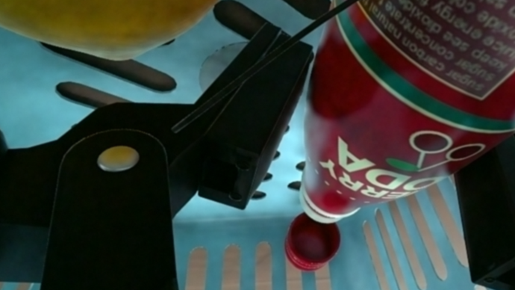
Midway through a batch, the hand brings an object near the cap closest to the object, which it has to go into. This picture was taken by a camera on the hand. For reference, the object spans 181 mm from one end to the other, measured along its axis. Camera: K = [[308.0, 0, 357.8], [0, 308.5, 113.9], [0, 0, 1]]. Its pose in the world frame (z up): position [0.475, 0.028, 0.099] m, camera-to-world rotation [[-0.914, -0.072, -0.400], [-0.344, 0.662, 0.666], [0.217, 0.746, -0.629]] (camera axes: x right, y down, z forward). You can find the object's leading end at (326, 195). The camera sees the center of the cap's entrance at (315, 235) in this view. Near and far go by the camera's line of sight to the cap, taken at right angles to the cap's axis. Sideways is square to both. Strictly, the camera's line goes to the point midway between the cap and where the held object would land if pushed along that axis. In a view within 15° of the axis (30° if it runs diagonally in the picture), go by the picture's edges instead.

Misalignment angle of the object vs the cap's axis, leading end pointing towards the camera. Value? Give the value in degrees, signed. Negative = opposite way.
-10
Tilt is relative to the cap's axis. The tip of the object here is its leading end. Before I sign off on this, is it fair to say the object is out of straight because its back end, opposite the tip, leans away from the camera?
No
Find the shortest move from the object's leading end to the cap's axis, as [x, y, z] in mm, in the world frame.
[-2.9, 0.0, 6.2]
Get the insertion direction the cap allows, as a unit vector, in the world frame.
[0.00, 1.00, 0.00]
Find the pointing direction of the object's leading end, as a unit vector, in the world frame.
[-0.06, 0.98, -0.17]
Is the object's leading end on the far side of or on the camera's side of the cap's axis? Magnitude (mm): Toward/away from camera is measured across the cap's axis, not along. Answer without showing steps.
3.1 mm to the far side
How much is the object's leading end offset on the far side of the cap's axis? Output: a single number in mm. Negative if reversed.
+3.1
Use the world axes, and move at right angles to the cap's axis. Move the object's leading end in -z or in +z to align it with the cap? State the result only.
+z
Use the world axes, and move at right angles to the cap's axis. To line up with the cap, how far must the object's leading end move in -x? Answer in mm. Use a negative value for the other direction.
+2.9
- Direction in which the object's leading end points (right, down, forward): [-0.32, 0.53, 0.78]
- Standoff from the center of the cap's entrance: 38.6 mm
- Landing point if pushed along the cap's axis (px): (309, 225)
